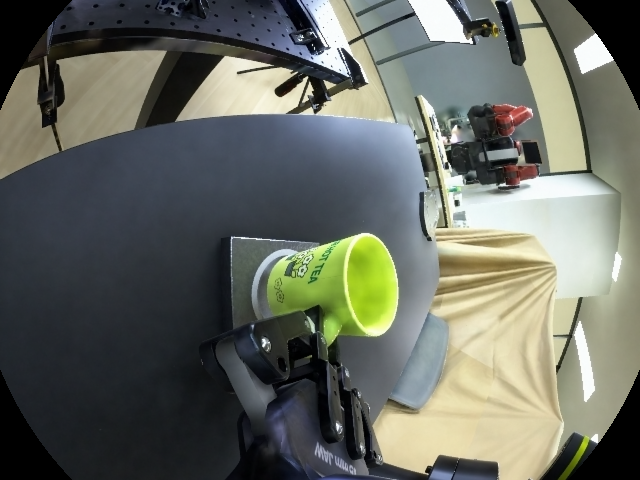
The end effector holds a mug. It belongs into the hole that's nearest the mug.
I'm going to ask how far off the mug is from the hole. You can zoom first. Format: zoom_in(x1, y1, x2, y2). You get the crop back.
zoom_in(180, 150, 420, 390)
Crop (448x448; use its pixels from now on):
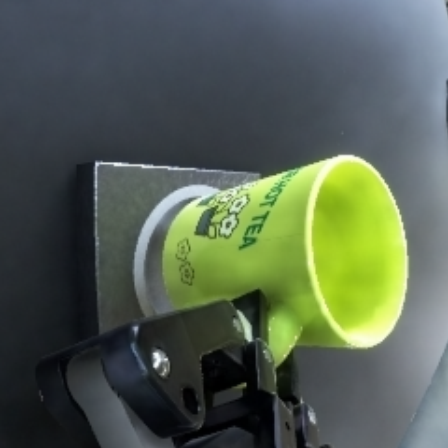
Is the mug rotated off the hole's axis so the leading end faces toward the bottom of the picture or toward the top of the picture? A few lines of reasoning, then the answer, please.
Leading end at (221, 266)
50 mm back along its center line: (288, 259)
If it were straight, that would be at (291, 275)
The difference has a component of 14.7 px toward the top of the picture
At about 1.98 px/mm, that's 14.7 / 1.98 = 7.4 mm
Its tail end leans asin(7.4 / 50) = 9° that way, so its leading end points toward the bottom of the picture
Answer: down
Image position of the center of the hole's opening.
(201, 265)
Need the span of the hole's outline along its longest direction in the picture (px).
138 px
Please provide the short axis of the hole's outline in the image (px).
102 px
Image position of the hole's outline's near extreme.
(145, 257)
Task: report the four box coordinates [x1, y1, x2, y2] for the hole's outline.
[144, 196, 247, 333]
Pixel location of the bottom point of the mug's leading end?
(219, 339)
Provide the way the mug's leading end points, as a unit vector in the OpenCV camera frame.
[-0.73, 0.22, 0.65]
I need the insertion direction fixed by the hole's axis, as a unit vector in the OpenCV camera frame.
[-0.77, 0.06, 0.64]
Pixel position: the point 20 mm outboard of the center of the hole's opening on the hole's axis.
(224, 268)
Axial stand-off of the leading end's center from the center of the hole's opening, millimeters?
18.1 mm
